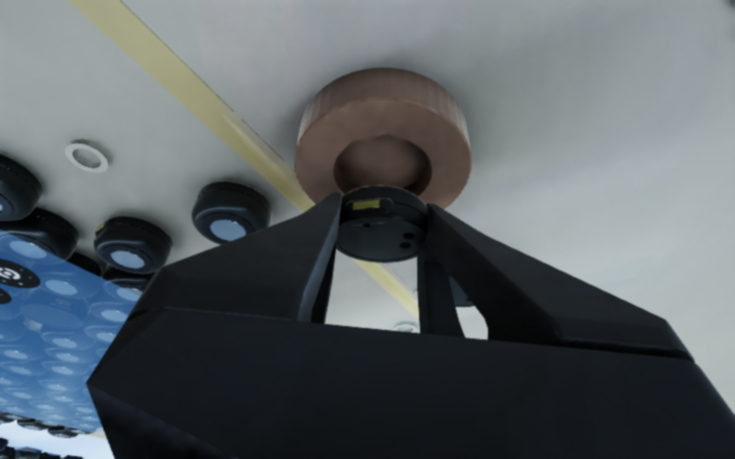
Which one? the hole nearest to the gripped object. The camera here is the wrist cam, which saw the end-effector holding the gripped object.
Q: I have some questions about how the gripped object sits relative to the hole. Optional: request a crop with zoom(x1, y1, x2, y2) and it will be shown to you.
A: zoom(290, 80, 490, 280)
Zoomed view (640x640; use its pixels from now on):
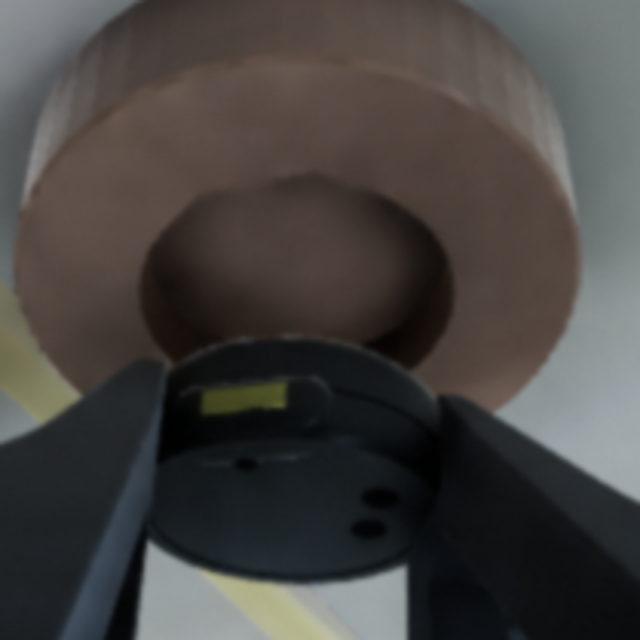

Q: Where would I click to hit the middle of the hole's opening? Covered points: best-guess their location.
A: (295, 299)

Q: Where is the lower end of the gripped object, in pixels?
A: (292, 400)

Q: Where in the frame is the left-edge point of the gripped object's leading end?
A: (157, 395)

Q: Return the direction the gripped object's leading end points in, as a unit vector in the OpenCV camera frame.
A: [0.06, -0.87, 0.48]

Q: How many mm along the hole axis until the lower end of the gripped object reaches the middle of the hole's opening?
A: 11.4 mm

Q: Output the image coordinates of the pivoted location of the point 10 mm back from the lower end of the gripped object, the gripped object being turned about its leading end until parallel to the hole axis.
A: (291, 483)

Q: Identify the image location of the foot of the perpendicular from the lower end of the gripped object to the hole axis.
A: (294, 384)

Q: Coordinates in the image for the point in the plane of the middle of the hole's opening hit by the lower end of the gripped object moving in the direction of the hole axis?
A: (294, 315)

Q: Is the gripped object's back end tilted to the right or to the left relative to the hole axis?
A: left

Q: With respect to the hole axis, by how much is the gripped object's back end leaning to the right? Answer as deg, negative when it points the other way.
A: -2

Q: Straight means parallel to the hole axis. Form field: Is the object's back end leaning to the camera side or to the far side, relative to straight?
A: The back end leans 9° to the far side.

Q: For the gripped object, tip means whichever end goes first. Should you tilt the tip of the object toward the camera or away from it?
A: away

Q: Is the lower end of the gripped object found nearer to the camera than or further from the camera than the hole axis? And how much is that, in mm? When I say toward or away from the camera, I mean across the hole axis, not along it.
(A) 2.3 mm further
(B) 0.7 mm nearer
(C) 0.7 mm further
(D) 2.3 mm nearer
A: A

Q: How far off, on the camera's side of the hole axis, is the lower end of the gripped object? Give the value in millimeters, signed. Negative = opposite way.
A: -2.3

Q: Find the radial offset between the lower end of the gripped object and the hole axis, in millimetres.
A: 2.3
